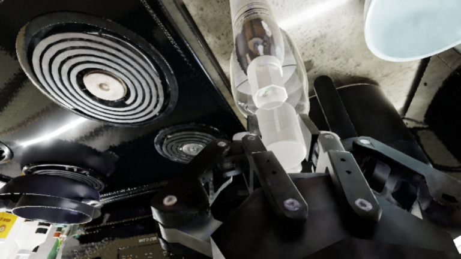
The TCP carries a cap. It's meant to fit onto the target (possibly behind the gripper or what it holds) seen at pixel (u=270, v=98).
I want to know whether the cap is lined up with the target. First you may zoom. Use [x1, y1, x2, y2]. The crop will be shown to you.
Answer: [230, 50, 360, 180]
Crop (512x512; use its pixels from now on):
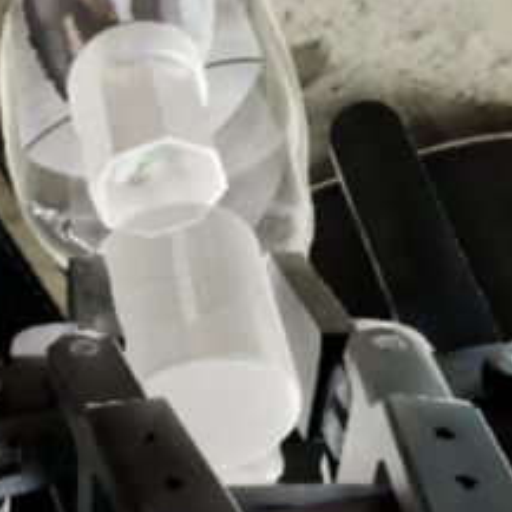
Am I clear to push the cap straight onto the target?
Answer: No. Tilt the cap's back end 9° away from the camera, pivoting on its leading end. Move the cap 9.5 mm toward the camera. Then guide it straight on.
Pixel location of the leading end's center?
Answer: [174, 269]
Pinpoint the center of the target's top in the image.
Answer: [158, 190]
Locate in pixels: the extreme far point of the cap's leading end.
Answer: [187, 325]
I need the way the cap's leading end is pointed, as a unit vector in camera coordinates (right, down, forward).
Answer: [0.01, -0.70, 0.72]
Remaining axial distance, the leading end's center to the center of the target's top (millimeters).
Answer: 14.8 mm
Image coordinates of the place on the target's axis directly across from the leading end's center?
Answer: [170, 241]
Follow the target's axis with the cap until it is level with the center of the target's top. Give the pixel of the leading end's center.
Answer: [163, 219]
